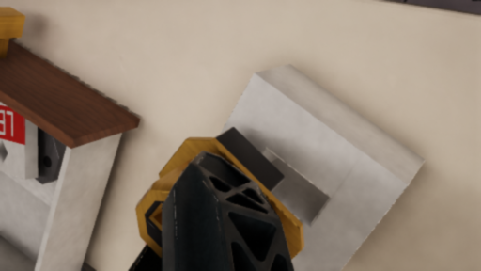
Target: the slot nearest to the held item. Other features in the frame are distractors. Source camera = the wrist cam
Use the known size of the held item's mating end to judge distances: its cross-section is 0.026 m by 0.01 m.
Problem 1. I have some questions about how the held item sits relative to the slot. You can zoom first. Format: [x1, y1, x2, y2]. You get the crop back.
[170, 50, 380, 260]
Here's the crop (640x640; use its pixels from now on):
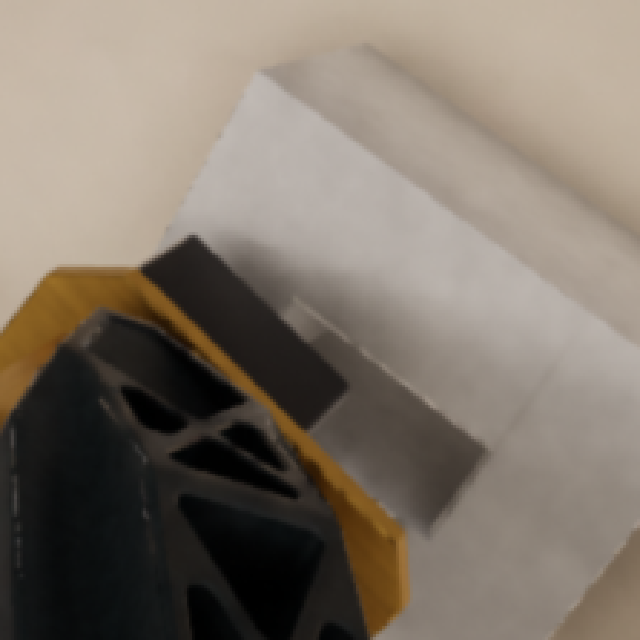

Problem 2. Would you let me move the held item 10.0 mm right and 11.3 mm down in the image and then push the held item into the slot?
Not yet. Swing the held item's rear end 3 deg left and 3 deg up in the image, pivoting on its leading end. Turn it 10 deg counterclockwise, as seen from its rear end. Then make that move, and guide it straight in.

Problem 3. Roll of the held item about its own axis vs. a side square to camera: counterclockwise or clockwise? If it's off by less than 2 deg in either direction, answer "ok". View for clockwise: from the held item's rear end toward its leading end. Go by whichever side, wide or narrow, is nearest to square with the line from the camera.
counterclockwise

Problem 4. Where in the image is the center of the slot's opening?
(359, 416)

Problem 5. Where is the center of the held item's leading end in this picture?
(249, 334)

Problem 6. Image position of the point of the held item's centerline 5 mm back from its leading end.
(232, 348)

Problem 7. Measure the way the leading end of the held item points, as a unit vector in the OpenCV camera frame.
[0.41, -0.27, 0.87]

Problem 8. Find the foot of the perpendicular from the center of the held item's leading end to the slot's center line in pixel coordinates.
(327, 440)

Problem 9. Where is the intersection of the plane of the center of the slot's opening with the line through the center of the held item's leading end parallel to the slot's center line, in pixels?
(283, 315)
